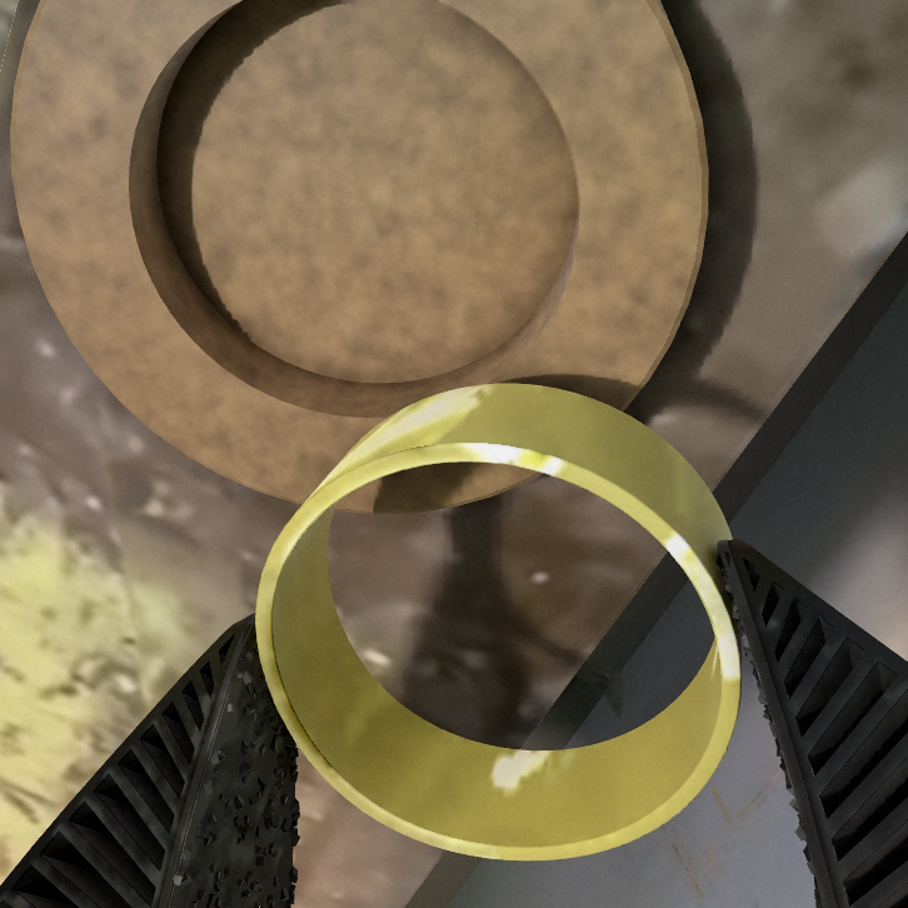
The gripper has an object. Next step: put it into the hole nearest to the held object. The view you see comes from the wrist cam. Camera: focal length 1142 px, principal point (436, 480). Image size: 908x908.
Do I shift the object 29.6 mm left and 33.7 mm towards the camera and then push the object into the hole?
No. Tilt the object's back end 9° right and 6° away from the camera, pivoting on its leading end. Then make that move, and slide it straight in.
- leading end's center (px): (517, 583)
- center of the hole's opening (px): (350, 219)
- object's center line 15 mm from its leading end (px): (494, 645)
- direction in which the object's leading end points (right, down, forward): [0.23, -0.37, 0.90]
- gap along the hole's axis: 15.3 mm
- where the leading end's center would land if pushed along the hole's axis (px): (523, 515)
